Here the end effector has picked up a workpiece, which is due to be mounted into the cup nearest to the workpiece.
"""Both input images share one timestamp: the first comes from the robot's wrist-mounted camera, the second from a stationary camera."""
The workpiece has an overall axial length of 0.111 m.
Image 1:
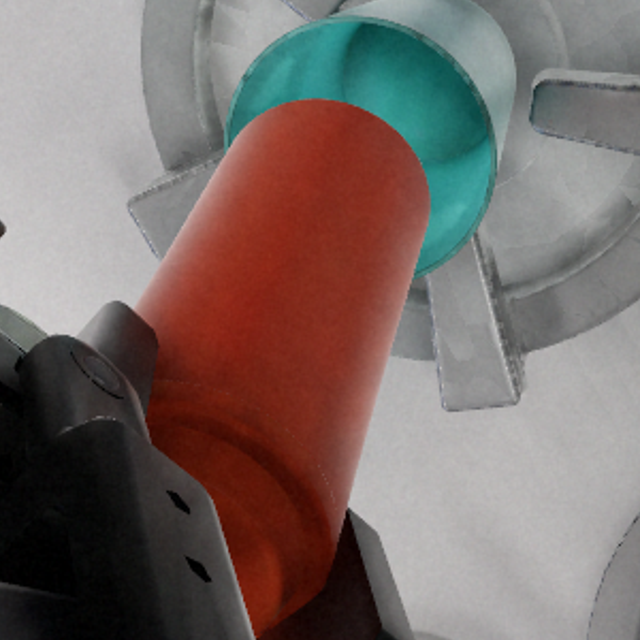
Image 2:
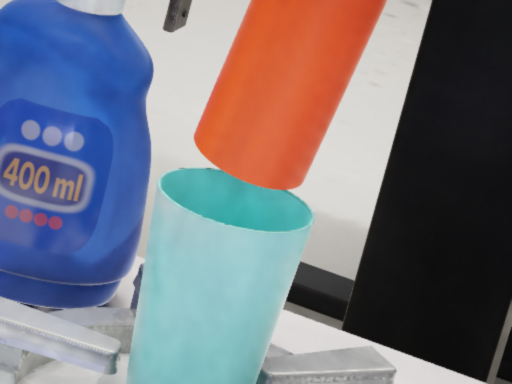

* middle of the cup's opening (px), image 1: x=356, y=155
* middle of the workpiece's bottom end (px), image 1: x=324, y=196
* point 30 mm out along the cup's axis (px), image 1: x=311, y=204
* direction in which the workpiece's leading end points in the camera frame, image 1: [0.24, -0.45, 0.86]
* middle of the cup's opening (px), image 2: x=236, y=199
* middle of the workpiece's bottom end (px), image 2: x=248, y=157
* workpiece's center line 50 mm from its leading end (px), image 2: x=315, y=7
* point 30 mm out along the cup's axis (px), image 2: x=260, y=104
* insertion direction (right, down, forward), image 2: [-0.24, 0.91, 0.33]
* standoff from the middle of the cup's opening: 14.6 mm
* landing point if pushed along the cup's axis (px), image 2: x=237, y=203
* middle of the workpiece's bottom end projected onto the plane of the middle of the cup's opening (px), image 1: x=345, y=173
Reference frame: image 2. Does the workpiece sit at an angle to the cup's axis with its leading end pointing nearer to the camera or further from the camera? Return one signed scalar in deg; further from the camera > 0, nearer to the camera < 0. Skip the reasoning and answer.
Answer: 6
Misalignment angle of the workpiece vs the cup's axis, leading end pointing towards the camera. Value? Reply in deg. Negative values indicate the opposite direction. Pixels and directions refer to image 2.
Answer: -6
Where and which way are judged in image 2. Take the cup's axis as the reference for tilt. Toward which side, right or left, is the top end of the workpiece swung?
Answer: right
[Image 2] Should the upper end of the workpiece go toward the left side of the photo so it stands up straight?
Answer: Yes
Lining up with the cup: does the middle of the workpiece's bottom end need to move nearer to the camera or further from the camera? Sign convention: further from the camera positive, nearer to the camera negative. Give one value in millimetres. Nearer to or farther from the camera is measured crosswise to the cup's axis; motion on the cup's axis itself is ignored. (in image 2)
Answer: 3.8
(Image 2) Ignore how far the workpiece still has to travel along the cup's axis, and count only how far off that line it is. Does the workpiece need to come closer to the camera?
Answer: No.
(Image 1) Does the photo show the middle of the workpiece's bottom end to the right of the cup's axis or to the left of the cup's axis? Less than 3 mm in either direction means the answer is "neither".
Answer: neither
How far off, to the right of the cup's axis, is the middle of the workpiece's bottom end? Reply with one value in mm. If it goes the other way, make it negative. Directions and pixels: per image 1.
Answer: -1.9
